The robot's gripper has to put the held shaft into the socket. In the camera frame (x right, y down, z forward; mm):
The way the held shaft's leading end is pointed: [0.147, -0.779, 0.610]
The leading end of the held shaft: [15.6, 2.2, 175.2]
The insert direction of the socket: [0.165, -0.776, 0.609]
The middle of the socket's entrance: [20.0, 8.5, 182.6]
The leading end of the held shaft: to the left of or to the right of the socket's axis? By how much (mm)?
left, 4.5 mm
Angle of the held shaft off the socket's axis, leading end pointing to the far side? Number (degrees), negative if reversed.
0
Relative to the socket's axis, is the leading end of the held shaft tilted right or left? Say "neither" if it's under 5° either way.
neither
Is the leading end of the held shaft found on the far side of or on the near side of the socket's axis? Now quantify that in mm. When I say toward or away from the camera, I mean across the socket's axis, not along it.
near side, 9.7 mm
